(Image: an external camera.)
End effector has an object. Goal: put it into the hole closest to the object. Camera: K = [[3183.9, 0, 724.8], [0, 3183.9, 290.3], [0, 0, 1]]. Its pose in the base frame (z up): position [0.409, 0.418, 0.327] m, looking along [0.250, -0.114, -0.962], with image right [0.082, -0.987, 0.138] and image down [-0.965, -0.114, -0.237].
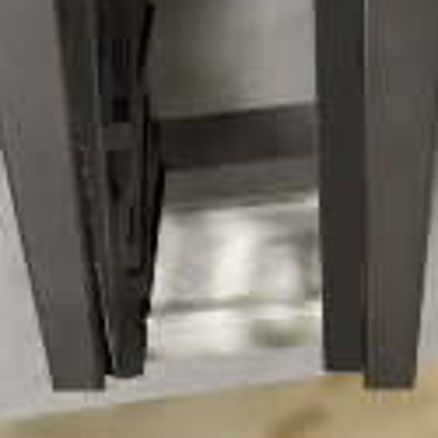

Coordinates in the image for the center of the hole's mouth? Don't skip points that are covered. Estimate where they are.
(224, 139)
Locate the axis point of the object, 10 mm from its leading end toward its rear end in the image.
(236, 309)
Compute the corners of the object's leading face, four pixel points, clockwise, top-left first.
(134, 202), (335, 183), (344, 223), (146, 242)
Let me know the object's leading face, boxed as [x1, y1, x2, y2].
[134, 183, 344, 242]
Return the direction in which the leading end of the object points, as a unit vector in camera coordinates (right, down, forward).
[-0.07, -0.75, 0.66]
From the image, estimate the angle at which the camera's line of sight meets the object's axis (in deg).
47°
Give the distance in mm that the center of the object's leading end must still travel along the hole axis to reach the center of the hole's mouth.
8.0 mm
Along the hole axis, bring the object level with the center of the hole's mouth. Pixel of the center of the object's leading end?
(225, 139)
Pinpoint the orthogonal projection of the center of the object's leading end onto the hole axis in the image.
(239, 212)
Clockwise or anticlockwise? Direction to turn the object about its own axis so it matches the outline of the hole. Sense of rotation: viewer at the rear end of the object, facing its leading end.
Clockwise
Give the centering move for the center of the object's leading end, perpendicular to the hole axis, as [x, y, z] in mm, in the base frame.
[0.0, 0.1, 0.1]
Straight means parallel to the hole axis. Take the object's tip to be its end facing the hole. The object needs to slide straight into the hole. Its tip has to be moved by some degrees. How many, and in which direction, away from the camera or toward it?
2 degrees, toward the camera.
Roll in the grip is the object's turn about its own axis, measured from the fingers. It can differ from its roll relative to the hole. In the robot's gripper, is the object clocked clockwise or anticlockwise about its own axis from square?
Anticlockwise
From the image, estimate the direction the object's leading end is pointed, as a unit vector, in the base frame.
[0.88, 0.08, -0.46]
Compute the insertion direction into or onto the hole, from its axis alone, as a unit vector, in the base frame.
[0.86, 0.25, -0.44]
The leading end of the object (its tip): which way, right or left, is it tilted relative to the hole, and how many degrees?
Right, 10°
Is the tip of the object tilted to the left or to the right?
The tip is tilted to the right.
